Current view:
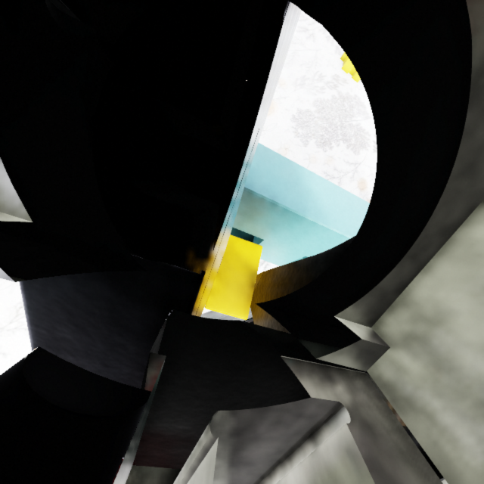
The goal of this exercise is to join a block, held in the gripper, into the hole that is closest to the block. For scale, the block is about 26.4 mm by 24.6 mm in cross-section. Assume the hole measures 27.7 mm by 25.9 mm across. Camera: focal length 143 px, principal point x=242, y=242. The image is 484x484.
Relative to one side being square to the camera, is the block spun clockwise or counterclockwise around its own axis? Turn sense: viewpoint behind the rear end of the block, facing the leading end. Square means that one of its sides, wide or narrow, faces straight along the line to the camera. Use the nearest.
clockwise

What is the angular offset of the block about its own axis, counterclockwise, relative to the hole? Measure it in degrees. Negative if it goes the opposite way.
4

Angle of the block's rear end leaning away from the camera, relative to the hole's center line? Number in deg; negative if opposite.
2

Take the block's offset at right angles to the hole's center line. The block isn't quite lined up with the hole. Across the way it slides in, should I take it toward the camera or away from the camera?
toward

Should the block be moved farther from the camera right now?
No
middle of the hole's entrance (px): x=241, y=240
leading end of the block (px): x=242, y=245
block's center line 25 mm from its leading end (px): x=233, y=275
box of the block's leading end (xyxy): [224, 233, 263, 255]
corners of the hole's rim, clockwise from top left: x=228, y=225, x=264, y=239, x=250, y=251, x=221, y=240
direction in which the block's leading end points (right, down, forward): [0.25, -0.87, 0.43]
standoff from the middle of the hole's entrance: 2.6 mm
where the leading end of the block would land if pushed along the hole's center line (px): x=243, y=243
